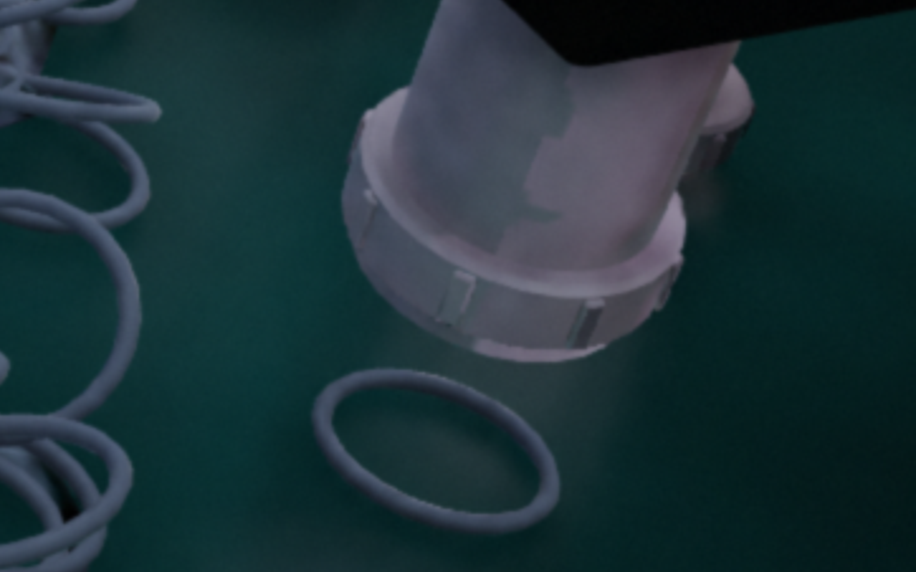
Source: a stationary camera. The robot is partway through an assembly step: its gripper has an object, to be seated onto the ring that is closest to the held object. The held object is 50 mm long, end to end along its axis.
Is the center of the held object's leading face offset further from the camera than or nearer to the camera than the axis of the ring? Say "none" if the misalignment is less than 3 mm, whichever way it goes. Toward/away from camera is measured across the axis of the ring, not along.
none

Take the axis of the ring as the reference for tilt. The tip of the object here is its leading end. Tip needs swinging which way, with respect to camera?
Toward the camera.

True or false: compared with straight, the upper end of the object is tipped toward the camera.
True
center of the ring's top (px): (439, 442)
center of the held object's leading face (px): (490, 265)
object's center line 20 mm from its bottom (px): (560, 93)
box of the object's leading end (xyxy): [347, 169, 631, 367]
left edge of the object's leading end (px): (352, 211)
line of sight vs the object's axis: 53°
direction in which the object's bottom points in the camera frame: [-0.22, 0.70, 0.67]
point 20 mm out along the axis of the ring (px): (511, 265)
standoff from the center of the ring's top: 19.1 mm
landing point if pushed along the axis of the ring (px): (422, 434)
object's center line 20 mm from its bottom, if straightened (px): (566, 75)
